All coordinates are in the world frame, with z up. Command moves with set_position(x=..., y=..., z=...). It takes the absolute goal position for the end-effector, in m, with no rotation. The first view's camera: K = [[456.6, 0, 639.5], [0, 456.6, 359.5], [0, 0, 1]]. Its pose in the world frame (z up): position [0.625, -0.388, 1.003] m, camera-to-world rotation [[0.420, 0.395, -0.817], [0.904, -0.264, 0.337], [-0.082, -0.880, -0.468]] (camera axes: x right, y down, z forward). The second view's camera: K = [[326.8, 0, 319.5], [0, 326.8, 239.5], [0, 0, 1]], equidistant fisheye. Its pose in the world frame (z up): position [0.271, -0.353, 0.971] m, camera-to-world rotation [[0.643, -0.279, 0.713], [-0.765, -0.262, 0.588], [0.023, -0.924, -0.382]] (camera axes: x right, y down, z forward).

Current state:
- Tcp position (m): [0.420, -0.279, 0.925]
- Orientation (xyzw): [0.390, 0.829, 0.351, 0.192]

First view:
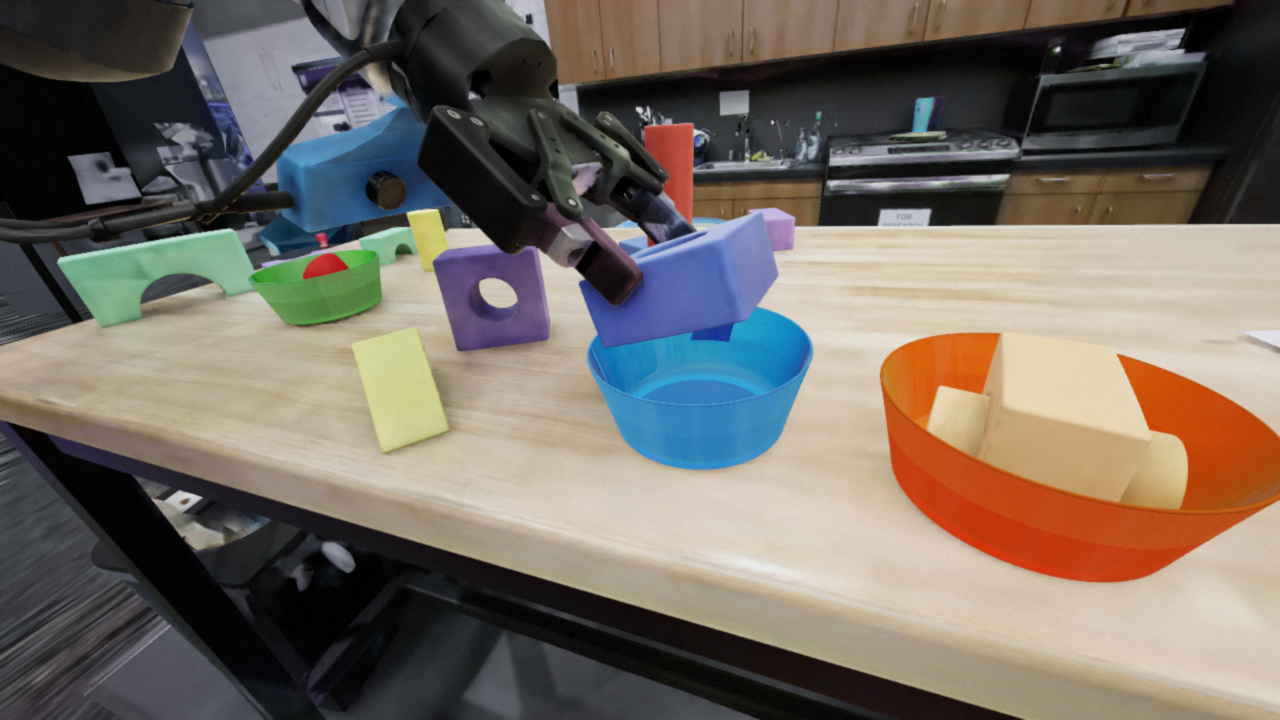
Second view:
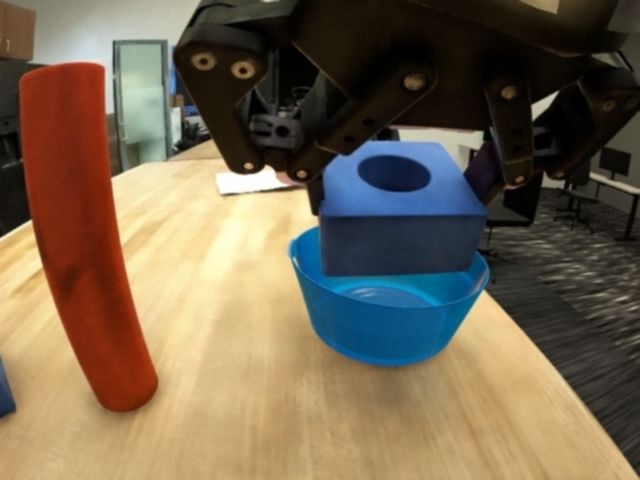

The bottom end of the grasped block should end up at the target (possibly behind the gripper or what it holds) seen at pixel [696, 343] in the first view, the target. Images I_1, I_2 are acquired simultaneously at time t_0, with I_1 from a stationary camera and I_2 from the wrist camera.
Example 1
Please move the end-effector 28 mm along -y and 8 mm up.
set_position(x=0.420, y=-0.307, z=0.933)
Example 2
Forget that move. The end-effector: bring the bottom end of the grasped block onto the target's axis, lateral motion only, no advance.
set_position(x=0.425, y=-0.282, z=0.925)
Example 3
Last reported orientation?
[0.390, 0.829, 0.351, 0.192]
